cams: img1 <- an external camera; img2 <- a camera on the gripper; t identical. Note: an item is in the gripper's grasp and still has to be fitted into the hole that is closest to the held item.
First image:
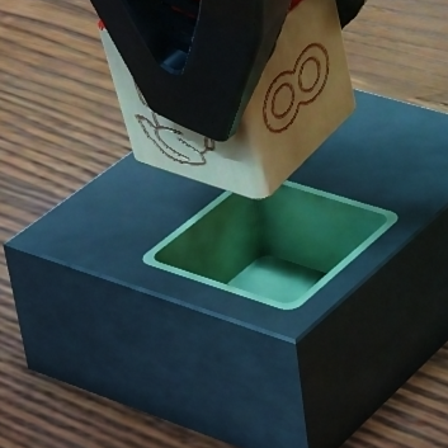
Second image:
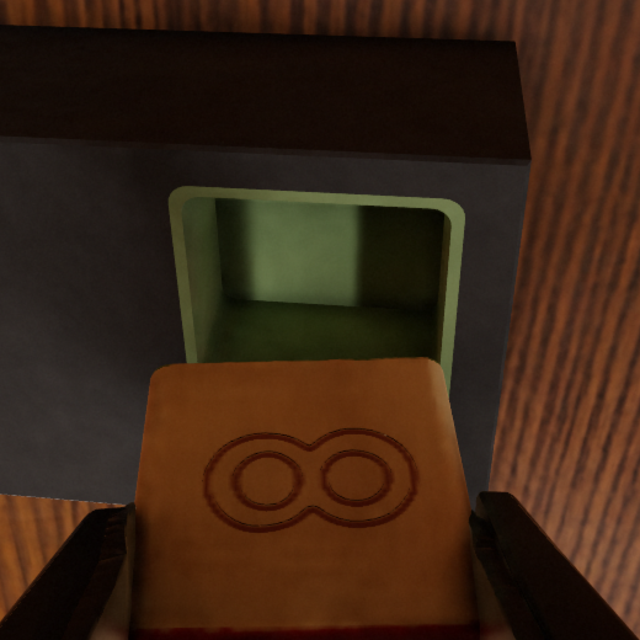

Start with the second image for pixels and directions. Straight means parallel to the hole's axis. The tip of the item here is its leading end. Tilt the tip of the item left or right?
Right

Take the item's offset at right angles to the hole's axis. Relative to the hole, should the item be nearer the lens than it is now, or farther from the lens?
Nearer

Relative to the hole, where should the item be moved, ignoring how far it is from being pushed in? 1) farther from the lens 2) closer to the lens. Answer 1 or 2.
2

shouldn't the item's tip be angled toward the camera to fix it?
yes

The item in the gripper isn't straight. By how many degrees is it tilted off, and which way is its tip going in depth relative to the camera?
1.5°, tip away from the camera
